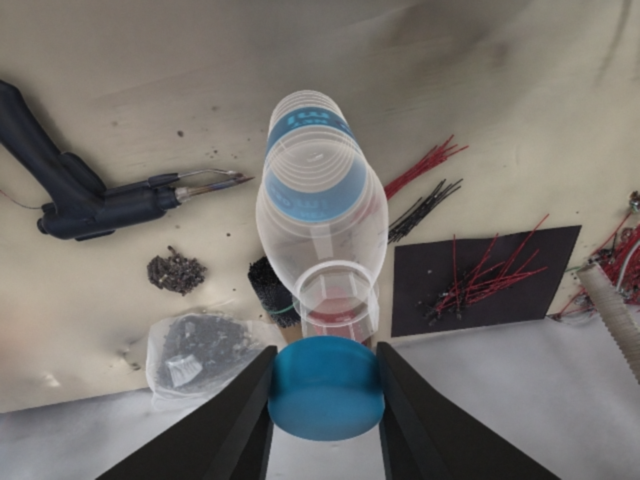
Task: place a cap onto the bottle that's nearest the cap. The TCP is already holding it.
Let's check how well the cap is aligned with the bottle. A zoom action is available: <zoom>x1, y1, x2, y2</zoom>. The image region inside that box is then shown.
<zoom>190, 230, 410, 450</zoom>
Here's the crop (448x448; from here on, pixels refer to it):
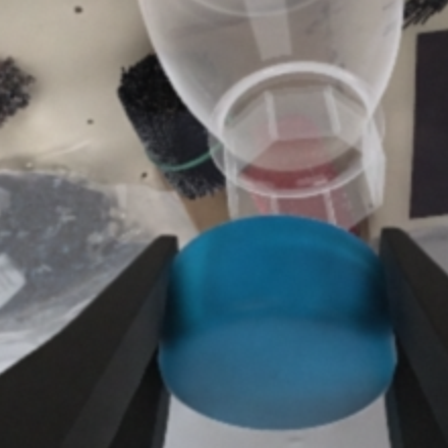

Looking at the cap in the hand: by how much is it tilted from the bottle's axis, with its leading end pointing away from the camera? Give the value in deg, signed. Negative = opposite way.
-1

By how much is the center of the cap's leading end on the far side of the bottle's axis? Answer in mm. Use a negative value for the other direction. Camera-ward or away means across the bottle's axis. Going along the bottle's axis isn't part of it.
+5.4

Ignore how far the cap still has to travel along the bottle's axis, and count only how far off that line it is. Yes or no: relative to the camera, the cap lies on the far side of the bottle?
Yes

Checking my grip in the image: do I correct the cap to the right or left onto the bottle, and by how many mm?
Right, 6.6 mm
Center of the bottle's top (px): (306, 189)
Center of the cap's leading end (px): (276, 284)
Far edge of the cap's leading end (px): (286, 344)
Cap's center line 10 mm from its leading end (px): (277, 348)
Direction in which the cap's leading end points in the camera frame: [0.01, -0.58, 0.82]
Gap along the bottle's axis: 12.7 mm
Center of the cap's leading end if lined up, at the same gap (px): (317, 255)
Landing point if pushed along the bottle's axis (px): (269, 217)
